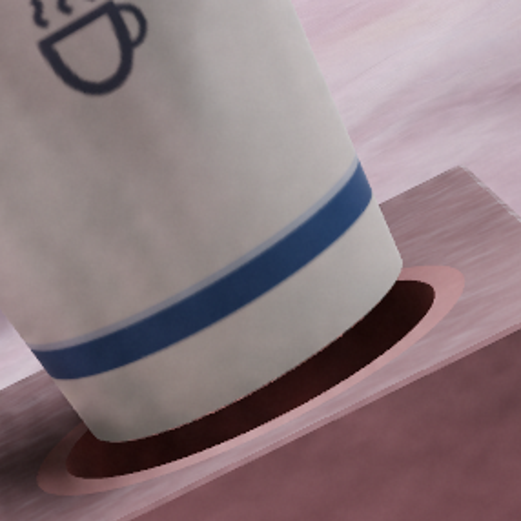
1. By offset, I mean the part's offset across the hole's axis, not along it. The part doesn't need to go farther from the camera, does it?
No, it doesn't.
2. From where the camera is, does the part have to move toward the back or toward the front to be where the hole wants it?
front
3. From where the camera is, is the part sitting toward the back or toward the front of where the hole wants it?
back
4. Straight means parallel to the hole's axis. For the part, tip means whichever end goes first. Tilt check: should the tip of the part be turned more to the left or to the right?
left
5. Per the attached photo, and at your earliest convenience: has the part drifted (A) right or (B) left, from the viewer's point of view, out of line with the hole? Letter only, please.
A
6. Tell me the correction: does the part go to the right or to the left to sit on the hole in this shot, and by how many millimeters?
To the left, 1.7 millimeters
